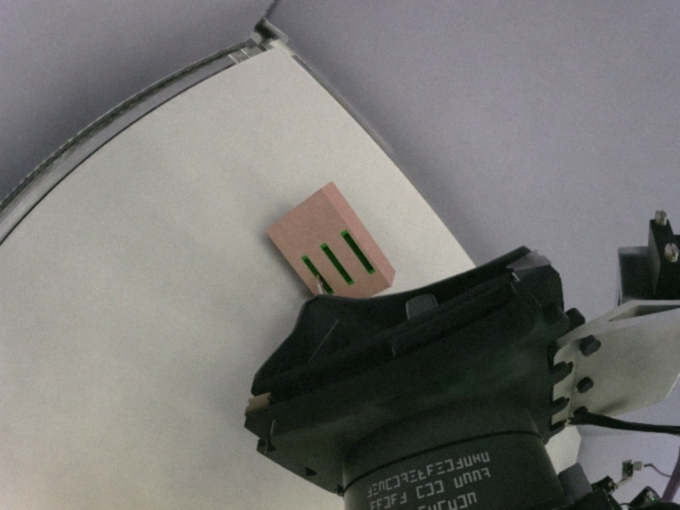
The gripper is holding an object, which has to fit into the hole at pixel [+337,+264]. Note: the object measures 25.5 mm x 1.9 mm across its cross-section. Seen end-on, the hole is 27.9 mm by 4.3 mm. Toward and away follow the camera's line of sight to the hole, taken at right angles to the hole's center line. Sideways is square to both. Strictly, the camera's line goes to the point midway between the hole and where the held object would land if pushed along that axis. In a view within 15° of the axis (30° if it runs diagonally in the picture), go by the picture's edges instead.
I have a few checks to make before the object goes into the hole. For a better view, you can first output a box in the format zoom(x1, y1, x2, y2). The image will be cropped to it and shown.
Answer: zoom(270, 230, 380, 340)
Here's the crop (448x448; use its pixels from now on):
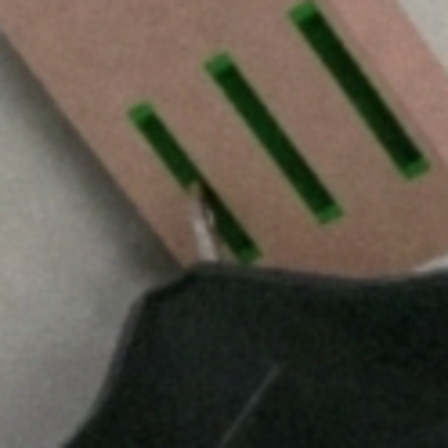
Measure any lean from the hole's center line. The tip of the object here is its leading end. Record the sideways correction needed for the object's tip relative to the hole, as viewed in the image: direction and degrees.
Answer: Right, 19°
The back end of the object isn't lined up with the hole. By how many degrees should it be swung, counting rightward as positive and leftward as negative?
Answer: -19°
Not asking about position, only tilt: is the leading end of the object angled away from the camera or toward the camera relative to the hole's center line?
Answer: away
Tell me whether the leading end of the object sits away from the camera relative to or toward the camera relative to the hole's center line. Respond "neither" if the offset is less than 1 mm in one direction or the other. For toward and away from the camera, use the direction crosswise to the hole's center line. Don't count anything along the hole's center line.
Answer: away
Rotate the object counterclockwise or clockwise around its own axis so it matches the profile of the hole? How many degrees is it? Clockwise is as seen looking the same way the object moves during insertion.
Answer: 22° counterclockwise
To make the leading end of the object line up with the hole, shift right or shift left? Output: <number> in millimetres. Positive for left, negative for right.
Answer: -0.2
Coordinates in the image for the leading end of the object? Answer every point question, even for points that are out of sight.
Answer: [213, 232]
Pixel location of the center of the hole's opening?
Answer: [274, 140]
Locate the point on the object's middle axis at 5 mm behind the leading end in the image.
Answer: [215, 249]
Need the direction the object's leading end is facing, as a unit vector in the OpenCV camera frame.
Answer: [-0.11, -0.42, 0.90]
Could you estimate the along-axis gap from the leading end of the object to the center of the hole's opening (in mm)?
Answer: 8.2
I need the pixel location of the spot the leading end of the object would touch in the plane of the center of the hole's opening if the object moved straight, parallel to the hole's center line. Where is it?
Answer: [229, 207]
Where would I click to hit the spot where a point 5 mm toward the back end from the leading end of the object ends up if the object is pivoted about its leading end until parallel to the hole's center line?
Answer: [202, 249]
